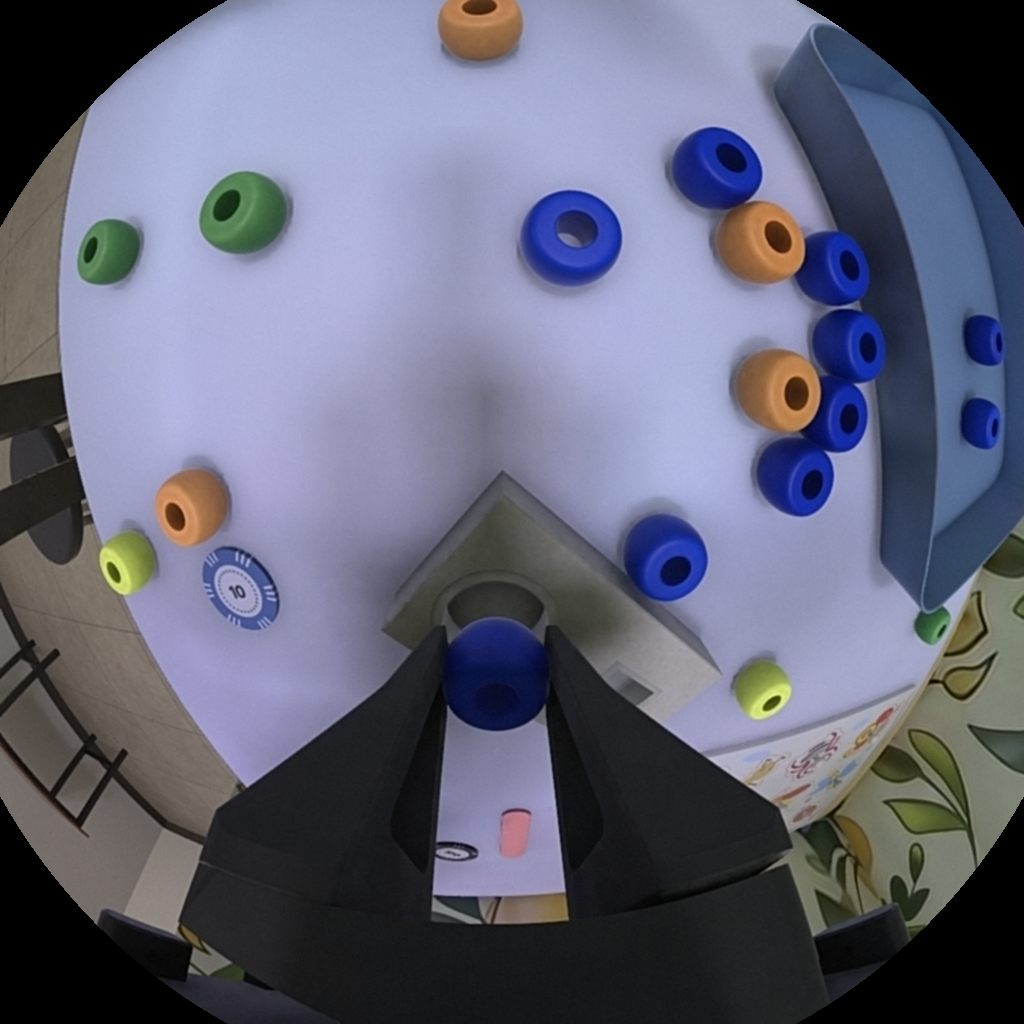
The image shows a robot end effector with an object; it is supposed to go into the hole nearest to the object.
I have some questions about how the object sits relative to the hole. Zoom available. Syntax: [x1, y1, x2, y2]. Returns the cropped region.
[370, 550, 590, 770]
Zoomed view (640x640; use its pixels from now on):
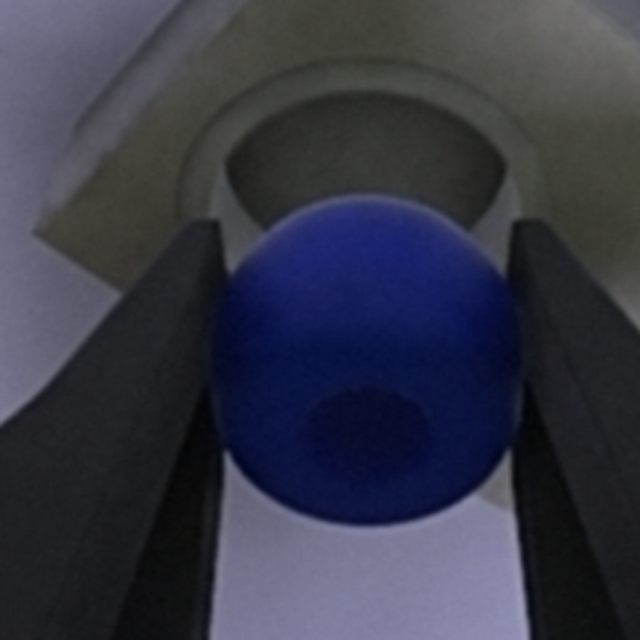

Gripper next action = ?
Swing the object's tail end 6 deg away from the camera, pivoting on its leading end. Then slide it straight in.
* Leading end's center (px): [366, 295]
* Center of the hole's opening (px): [364, 222]
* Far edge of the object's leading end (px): [366, 391]
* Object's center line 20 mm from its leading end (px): [367, 428]
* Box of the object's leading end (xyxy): [240, 188, 492, 391]
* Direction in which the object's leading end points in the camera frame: [-0.04, -0.26, 0.97]
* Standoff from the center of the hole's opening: 12 mm
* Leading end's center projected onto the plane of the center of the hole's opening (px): [367, 220]
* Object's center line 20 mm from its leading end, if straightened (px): [366, 445]
